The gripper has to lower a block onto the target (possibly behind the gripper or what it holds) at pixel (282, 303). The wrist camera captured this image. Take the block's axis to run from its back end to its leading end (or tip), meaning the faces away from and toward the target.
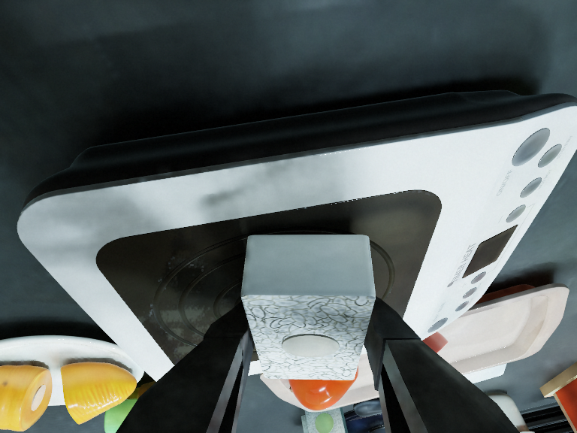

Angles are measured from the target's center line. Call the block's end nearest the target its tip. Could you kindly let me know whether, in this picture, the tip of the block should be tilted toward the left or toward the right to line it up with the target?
The tip should be tilted toward the left.
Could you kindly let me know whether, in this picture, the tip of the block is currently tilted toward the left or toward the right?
The tip is tilted toward the right.
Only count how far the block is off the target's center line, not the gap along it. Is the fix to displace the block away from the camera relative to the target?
Yes
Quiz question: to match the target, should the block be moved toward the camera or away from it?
Away from it
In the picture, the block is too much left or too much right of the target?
Too much right
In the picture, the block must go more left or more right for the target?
More left
